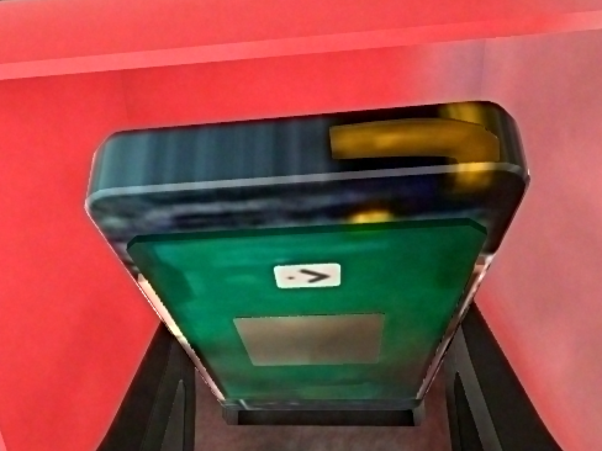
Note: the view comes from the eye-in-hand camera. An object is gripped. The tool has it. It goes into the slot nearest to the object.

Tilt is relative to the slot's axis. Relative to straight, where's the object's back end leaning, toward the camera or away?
It's leaning toward the camera.

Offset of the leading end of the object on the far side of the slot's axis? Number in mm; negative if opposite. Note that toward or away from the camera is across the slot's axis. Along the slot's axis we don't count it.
-0.5

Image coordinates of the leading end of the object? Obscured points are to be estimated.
[318, 392]

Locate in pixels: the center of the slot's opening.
[320, 397]

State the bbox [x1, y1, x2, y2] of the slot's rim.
[221, 368, 426, 426]

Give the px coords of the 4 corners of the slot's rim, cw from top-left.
[224, 370], [420, 368], [426, 426], [221, 425]

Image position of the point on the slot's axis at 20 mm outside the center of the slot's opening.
[317, 373]

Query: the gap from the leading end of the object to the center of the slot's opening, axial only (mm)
6.0

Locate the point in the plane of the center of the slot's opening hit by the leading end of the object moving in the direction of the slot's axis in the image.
[319, 398]
